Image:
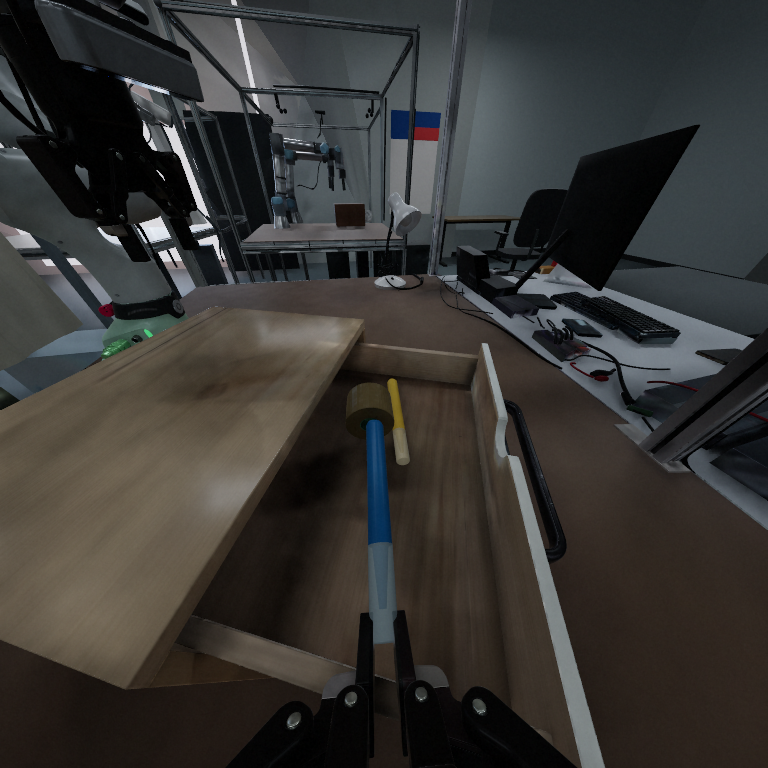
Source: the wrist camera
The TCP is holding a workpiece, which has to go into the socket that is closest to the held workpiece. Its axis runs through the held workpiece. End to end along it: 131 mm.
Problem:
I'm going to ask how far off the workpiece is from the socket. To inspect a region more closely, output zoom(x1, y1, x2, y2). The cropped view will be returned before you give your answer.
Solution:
zoom(320, 380, 440, 500)
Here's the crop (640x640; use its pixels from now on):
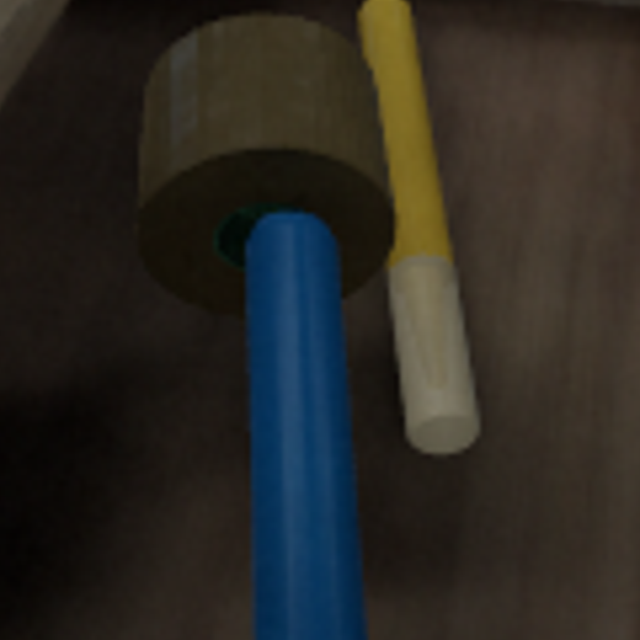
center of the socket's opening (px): (267, 238)
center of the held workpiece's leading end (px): (290, 231)
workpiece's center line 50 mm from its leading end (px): (302, 526)
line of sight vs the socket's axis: 49°
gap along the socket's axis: 9 mm
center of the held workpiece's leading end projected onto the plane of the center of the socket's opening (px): (287, 190)
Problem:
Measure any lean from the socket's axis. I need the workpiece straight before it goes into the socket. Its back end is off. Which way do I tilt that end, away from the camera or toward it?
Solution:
Toward the camera.
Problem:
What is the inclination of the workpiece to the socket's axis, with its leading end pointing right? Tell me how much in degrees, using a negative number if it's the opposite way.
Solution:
+1
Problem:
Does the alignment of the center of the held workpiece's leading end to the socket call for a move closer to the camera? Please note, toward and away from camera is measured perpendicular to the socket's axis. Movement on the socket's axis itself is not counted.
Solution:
no
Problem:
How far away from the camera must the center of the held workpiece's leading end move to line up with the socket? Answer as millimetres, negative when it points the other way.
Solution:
+12
